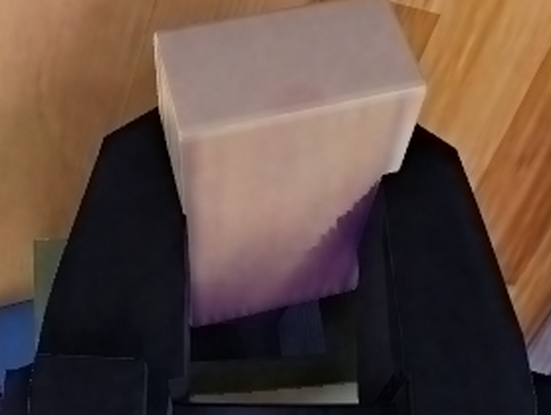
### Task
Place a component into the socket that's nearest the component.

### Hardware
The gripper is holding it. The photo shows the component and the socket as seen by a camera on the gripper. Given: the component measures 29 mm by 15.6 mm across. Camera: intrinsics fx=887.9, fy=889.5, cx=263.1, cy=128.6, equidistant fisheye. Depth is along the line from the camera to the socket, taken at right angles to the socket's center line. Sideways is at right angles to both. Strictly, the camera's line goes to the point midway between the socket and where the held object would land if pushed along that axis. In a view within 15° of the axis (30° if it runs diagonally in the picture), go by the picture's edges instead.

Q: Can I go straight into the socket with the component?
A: No. Tilt the component's tail end 8° right, pivoting on its leading end. Turn it 8° clockwise, as seen from its tail end. Shift the component 1 mm left and 7 mm closer to the camera. Then slide it straight in.
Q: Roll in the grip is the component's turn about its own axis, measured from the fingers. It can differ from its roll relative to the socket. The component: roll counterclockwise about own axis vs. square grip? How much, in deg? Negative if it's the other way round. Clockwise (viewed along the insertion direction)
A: 15
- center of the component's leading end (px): x=263, y=270
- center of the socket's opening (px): x=236, y=312
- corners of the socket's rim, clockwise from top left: x=146, y=271, x=312, y=263, x=326, y=352, x=153, y=364
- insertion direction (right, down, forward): [-0.18, 0.50, 0.85]
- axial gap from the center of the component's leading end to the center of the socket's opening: 7 mm
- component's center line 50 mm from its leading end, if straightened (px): x=334, y=124
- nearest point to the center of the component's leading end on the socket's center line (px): x=242, y=299
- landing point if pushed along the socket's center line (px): x=256, y=284
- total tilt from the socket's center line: 8°
